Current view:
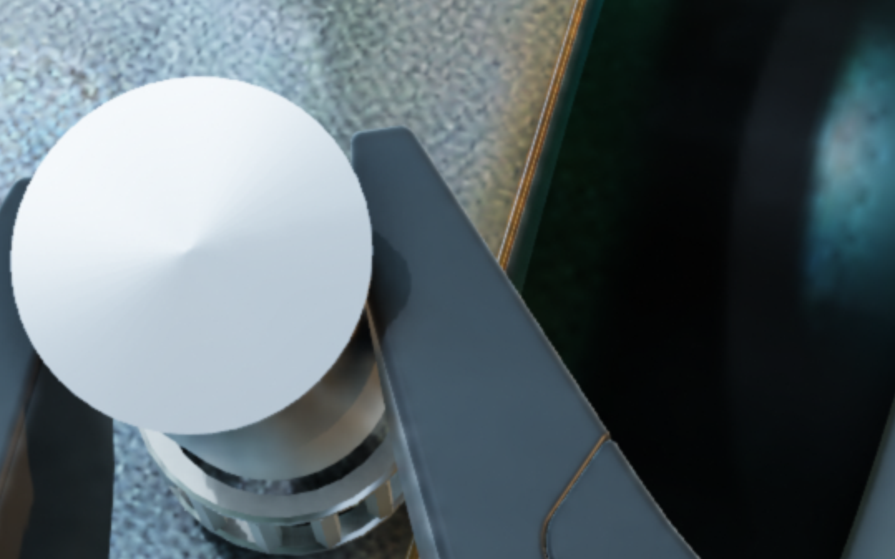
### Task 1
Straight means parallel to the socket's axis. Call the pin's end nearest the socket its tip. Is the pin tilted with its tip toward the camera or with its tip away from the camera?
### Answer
It's tilted 8° with its tip away from the camera.
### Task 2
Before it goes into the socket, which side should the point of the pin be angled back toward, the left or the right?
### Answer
It should be angled back toward the left.
